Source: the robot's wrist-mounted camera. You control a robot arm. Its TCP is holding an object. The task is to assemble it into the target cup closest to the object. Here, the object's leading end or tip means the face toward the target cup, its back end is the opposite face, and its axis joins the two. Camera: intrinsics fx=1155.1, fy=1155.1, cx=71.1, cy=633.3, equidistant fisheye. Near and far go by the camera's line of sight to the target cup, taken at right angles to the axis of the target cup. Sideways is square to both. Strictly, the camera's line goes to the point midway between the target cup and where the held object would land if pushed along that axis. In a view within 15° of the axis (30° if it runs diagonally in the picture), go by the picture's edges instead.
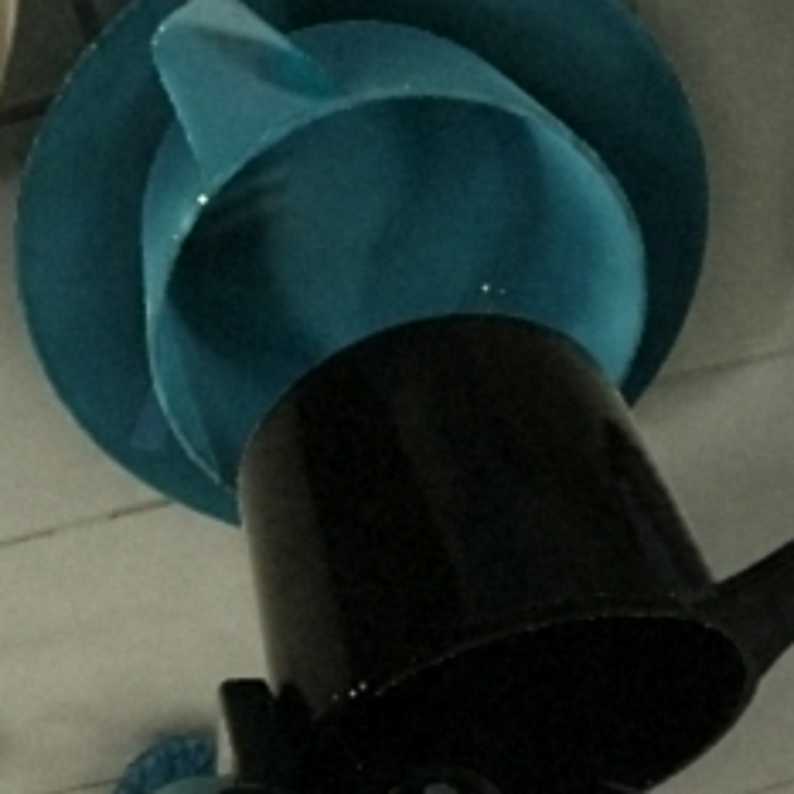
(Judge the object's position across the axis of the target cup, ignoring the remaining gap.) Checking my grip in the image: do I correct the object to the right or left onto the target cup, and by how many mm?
Right, 5.8 mm
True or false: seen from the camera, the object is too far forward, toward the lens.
False
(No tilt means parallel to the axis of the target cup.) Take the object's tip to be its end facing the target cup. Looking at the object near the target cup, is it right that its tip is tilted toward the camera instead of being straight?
Yes
